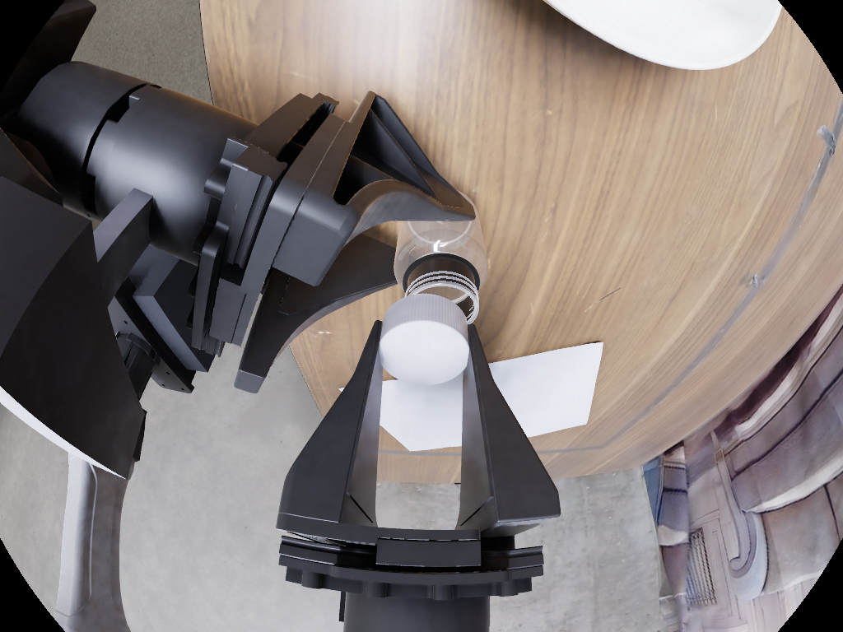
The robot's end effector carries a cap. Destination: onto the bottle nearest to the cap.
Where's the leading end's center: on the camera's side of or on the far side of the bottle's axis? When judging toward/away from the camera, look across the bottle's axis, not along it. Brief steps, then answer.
Leading end at (423, 326), bottle at (441, 311)
Gap along the axis ≈ 5.1 mm
Pushed straight on, it lands at (423, 317)
Its miss has a component of 6.4 px away from the camera
Scale that way ≈ 1.53 px/mm
Offset = 6.4 / 1.53 = 4.2 mm
Answer: Far side
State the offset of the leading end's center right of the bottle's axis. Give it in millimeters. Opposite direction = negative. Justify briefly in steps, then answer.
Leading end at (423, 326), bottle at (441, 311)
Gap along the axis ≈ 5.1 mm
Pushed straight on, it lands at (423, 317)
Its miss has a component of 18.0 px left
Scale that way ≈ 2.27 px/mm
Offset = 18.0 / 2.27 = 7.9 mm
Answer: -7.9
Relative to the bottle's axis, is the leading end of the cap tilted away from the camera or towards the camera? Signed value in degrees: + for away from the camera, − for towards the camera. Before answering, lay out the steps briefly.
Leading end at (423, 326)
10 mm back along its center line: (422, 342)
If it were straight, that would be at (422, 344)
The difference has a component of 2.2 px towards the camera
At about 1.47 px/mm, that's 2.2 / 1.47 = 1.5 mm
Its back end leans asin(1.5 / 10) = 9° that way, so its leading end points away from the camera
Answer: 9
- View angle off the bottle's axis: 47 degrees
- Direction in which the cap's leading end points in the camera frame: [0.04, -0.63, 0.77]
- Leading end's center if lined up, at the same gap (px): (441, 320)
